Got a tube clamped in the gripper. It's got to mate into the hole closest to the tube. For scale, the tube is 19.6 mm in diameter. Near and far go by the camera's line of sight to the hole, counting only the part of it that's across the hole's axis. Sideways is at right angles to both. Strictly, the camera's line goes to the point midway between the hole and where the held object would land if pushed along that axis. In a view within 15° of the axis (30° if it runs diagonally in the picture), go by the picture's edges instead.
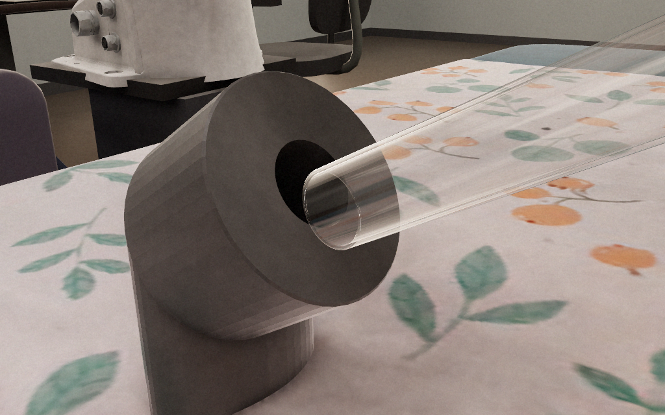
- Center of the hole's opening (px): (313, 183)
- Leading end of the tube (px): (331, 209)
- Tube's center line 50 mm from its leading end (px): (530, 131)
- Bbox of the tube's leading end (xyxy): [301, 168, 360, 250]
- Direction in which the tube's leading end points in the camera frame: [-0.73, 0.29, 0.62]
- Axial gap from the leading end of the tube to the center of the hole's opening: 1.6 mm
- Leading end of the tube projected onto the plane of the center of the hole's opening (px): (327, 211)
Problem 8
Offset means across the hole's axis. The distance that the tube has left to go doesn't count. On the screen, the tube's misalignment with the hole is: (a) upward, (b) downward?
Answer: (b) downward
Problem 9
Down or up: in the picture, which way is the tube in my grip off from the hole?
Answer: down
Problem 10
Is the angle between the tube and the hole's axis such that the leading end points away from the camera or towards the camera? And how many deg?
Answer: Towards, 5°
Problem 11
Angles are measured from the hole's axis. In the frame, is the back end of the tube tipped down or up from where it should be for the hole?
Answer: down
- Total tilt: 7°
